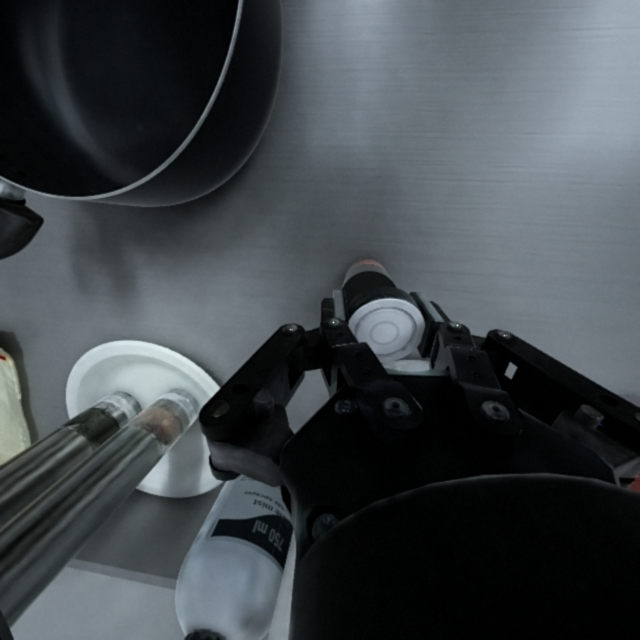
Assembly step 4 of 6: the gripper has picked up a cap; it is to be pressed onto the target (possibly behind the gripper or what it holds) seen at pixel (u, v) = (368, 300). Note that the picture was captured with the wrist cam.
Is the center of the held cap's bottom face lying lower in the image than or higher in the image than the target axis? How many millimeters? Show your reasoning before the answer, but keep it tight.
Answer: Leading end at [380, 319], target at [368, 300]
Gap along the axis ≈ 41.4 mm
Pushed straight on, it lands at [376, 301]
Its miss has a component of 0.6 px down in the image
Scale that way ≈ 1.43 px/mm
Offset = 0.6 / 1.43 = 0.4 mm
Final answer: Lower, 0.4 mm
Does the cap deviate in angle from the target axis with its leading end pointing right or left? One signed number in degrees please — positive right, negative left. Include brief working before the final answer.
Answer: Leading end at [380, 319]
10 mm back along its center line: [383, 330]
If it were straight, that would be at [381, 325]
The difference has a component of 2.4 px right
At about 2.0 px/mm, that's 2.4 / 2.0 = 1.2 mm
Its back end leans asin(1.2 / 10) = 7° that way, so its leading end points left
Final answer: -7
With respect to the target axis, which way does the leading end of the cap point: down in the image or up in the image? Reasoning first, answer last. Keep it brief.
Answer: Leading end at [380, 319]
10 mm back along its center line: [383, 330]
If it were straight, that would be at [381, 325]
The difference has a component of 5.4 px down in the image
At about 1.86 px/mm, that's 5.4 / 1.86 = 2.9 mm
Its back end leans asin(2.9 / 10) = 17° that way, so its leading end points up in the image
Final answer: Up
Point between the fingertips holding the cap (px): [374, 304]
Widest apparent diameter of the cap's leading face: 76 px
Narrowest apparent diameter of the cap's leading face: 60 px
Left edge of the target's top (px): [339, 299]
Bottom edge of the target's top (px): [367, 328]
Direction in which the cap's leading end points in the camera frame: [0.01, -0.57, 0.82]
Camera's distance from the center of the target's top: 19.5 cm
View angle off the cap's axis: 36 deg
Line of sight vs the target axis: 14 deg
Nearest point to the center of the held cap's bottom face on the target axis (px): [370, 318]
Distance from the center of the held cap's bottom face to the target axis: 5.0 mm
